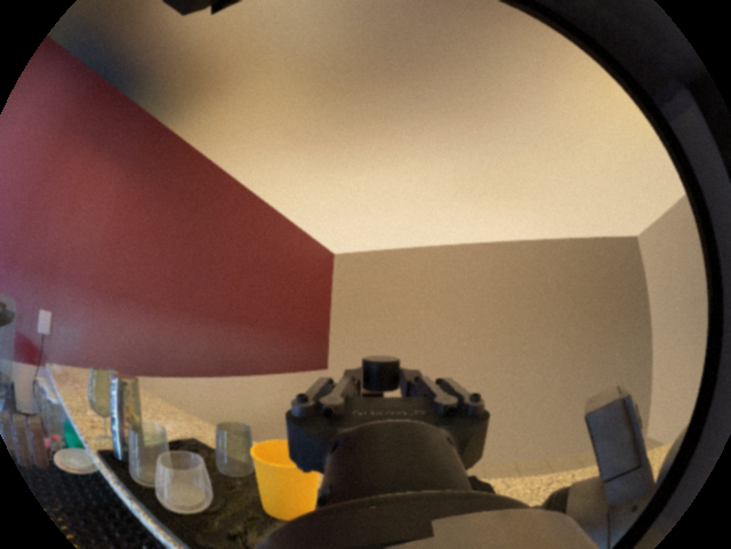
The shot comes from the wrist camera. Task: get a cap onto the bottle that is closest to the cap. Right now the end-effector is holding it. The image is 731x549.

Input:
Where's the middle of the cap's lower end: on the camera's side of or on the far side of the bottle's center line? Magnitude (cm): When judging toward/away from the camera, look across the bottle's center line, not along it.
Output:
Hard to tell from this view: probably between 1.70 cm to the camera's side and 0.90 cm to the far side. A closer look or another angle would help.
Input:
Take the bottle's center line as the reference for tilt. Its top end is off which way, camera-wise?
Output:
Toward the camera.
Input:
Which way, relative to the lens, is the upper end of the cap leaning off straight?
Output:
Toward the lens
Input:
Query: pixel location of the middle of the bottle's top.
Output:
(367, 391)
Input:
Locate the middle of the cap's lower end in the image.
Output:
(380, 386)
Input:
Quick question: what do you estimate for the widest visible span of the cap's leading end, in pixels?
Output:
38
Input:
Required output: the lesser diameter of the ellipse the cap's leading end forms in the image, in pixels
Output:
10
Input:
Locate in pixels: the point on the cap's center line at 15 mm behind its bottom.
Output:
(381, 369)
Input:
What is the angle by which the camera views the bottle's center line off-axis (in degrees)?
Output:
81
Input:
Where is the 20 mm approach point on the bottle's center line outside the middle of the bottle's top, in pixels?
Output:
(368, 368)
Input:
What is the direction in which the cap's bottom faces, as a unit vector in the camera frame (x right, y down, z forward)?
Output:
[-0.02, 0.99, -0.13]
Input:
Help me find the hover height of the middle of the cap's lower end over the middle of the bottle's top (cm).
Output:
0.60
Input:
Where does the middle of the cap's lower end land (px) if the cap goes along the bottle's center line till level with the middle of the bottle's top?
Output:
(380, 393)
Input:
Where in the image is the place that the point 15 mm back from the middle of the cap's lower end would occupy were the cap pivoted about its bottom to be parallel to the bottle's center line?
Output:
(381, 368)
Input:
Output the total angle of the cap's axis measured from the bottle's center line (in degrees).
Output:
8
